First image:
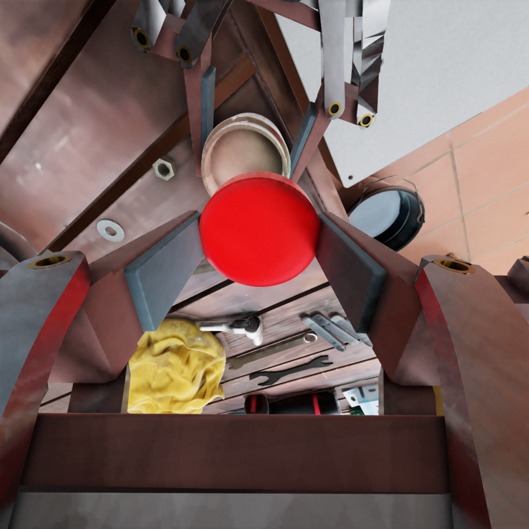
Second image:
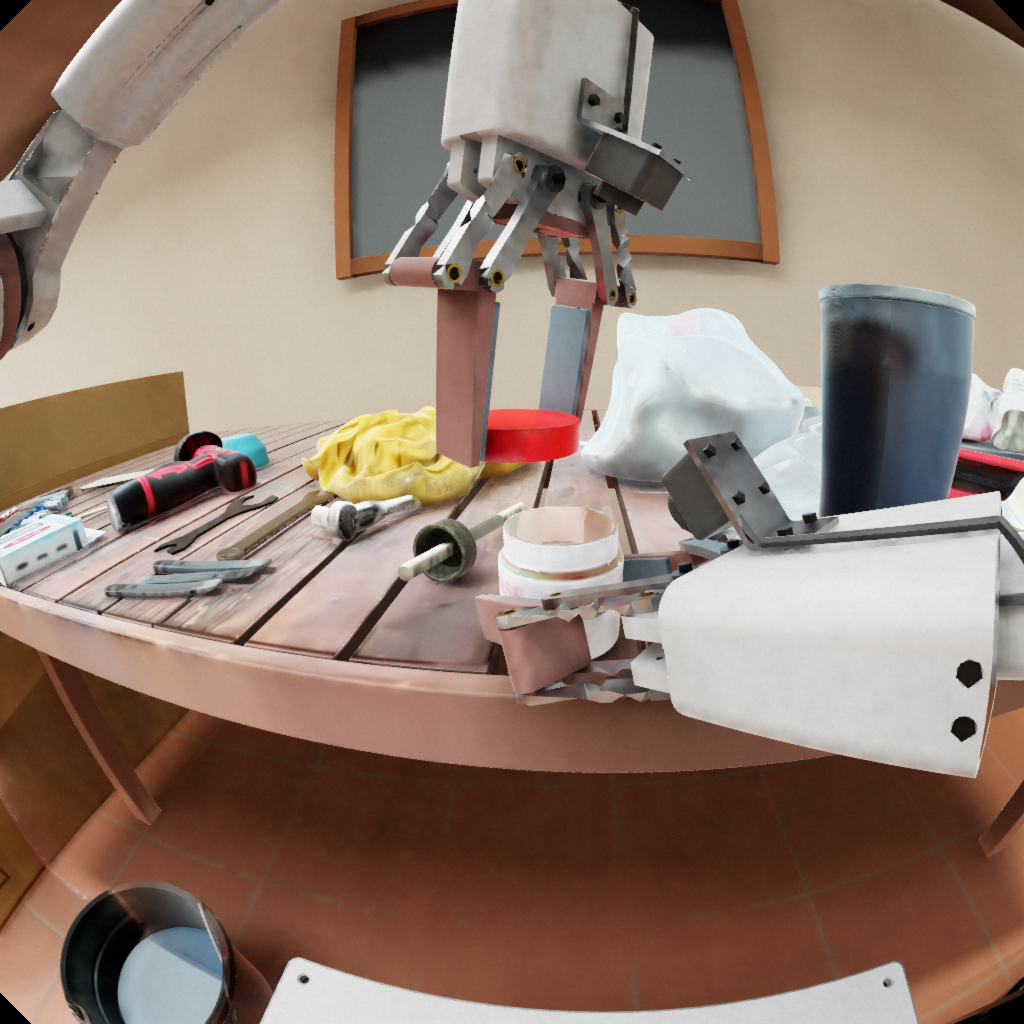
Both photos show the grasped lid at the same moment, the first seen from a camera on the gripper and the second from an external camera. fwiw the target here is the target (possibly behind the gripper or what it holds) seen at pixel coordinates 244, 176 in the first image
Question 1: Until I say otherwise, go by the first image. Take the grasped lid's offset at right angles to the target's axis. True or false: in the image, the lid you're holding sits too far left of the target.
False
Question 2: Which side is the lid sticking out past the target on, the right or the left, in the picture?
right
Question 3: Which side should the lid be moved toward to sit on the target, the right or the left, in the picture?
left
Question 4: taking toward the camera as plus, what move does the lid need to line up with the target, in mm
+15.0 mm
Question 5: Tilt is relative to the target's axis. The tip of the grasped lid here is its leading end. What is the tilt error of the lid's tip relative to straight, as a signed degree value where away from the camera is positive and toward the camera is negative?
+3°
